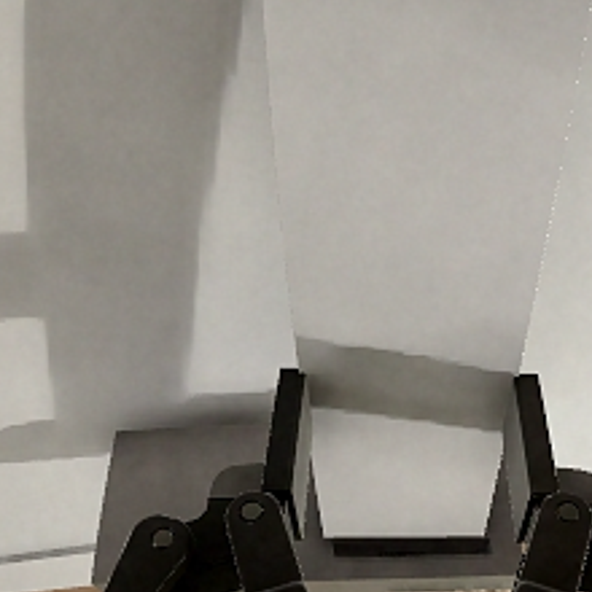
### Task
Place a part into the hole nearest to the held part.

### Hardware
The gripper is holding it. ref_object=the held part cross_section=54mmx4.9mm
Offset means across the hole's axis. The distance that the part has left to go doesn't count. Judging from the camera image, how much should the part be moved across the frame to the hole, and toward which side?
3 mm toward the right

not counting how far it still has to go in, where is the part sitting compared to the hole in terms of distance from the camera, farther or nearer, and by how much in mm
farther, 5 mm

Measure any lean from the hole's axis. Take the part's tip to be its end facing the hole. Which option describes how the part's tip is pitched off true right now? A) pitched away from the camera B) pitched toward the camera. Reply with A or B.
B

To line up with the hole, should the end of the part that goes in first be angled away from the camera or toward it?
away

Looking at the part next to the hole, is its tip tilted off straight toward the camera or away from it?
Its tip is tilted off toward the camera.
